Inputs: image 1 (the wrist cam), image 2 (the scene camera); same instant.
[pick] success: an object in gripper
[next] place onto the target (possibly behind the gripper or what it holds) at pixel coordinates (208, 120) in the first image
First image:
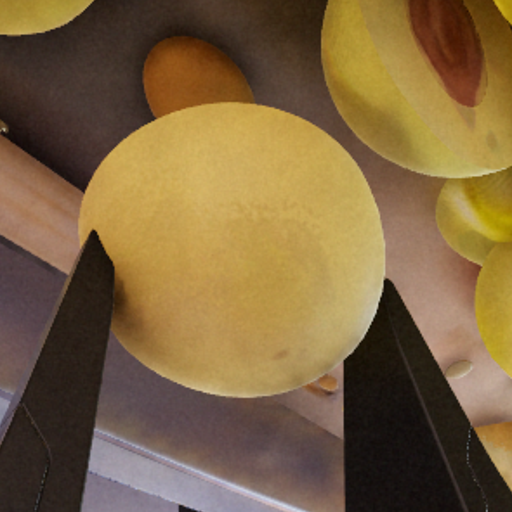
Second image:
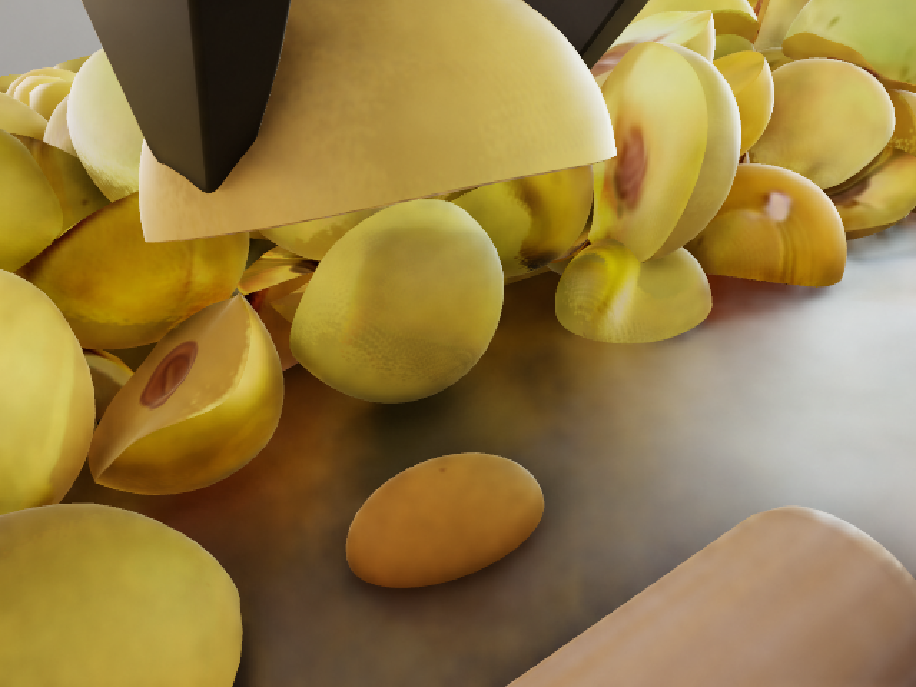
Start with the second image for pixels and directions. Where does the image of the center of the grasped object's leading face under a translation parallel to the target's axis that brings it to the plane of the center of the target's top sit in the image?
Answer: (449, 470)

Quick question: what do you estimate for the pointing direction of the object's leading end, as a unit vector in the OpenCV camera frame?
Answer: [0.18, 0.93, 0.32]

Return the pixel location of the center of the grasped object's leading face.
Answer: (395, 196)

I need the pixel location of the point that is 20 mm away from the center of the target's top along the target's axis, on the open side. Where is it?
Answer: (418, 382)

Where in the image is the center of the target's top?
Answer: (437, 472)

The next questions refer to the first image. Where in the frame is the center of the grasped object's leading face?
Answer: (238, 247)

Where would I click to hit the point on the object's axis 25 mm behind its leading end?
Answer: (269, 330)

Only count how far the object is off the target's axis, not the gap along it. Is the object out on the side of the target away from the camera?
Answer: Yes

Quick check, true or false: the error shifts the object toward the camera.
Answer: False

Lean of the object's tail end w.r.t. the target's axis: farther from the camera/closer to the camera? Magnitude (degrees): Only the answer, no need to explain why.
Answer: Closer, 1°

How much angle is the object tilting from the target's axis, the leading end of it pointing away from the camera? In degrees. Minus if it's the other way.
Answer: 1

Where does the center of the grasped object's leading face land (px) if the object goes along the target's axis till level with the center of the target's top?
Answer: (210, 127)
